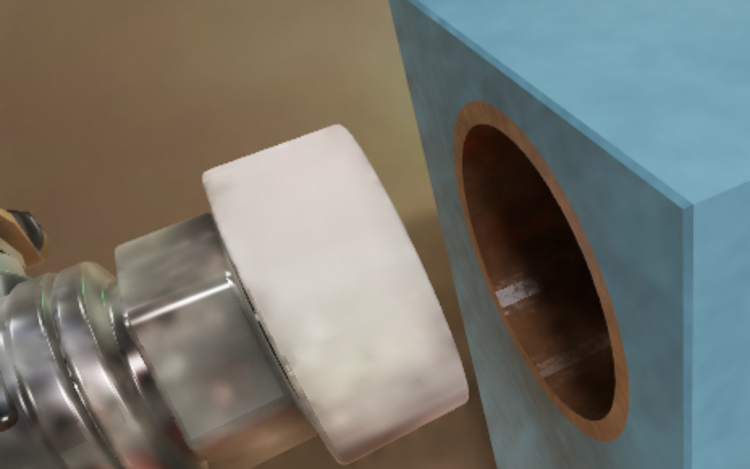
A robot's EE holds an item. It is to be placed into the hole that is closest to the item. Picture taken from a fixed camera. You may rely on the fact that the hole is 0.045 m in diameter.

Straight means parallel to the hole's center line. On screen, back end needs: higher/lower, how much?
Higher, 2°

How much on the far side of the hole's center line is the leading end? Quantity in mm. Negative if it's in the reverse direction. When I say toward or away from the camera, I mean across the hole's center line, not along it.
8.3

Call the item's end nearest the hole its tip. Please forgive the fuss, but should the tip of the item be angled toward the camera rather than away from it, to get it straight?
No

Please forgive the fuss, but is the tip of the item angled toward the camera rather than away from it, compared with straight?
Yes

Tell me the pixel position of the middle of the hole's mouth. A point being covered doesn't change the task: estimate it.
(530, 275)

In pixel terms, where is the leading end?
(402, 265)

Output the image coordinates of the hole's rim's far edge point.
(492, 286)

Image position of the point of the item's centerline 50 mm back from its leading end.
(15, 435)

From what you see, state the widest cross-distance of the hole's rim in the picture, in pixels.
319 px

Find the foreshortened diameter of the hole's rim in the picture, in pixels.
96 px

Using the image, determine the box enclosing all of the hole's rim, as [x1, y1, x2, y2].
[462, 123, 615, 420]

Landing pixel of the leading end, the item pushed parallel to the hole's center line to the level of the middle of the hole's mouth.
(494, 229)
